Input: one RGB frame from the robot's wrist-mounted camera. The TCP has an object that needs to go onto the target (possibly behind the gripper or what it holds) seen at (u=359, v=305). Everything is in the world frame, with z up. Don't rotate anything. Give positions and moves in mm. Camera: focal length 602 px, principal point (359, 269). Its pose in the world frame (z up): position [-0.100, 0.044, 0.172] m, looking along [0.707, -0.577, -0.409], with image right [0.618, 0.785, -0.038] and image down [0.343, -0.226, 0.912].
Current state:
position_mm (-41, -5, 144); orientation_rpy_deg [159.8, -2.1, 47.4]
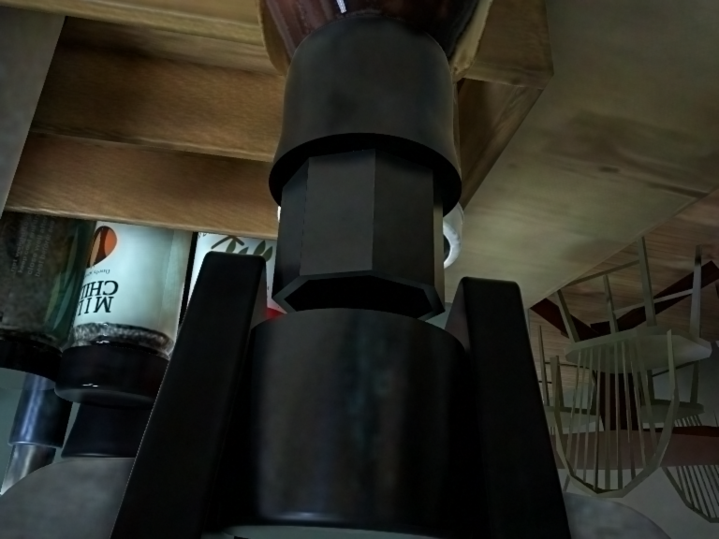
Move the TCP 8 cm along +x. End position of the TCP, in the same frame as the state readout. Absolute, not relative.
(39, -5, 144)
